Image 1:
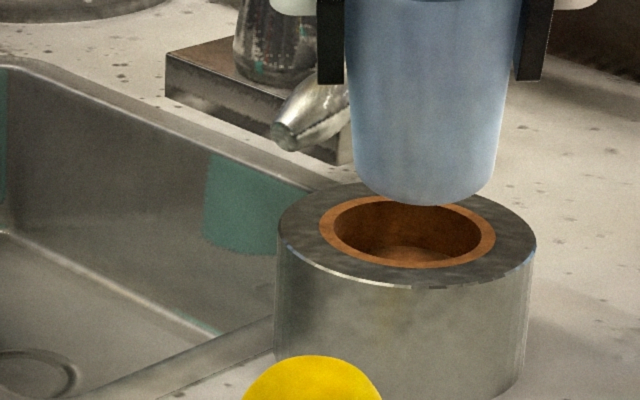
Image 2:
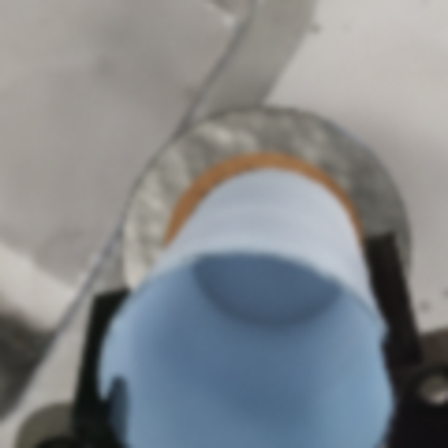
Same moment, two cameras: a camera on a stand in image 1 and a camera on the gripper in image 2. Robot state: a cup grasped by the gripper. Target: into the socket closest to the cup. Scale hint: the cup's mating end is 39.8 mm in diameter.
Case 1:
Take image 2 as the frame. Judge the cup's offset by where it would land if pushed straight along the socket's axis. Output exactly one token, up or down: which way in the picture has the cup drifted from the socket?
up
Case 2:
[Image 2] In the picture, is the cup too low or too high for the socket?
It's too high in the picture.
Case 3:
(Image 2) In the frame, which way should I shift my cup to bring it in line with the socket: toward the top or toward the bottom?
bottom
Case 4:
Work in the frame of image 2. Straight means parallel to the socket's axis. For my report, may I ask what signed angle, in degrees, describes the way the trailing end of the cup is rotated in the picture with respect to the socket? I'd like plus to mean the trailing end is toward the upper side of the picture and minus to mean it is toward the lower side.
-14°
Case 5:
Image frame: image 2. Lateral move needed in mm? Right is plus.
-2.8 mm
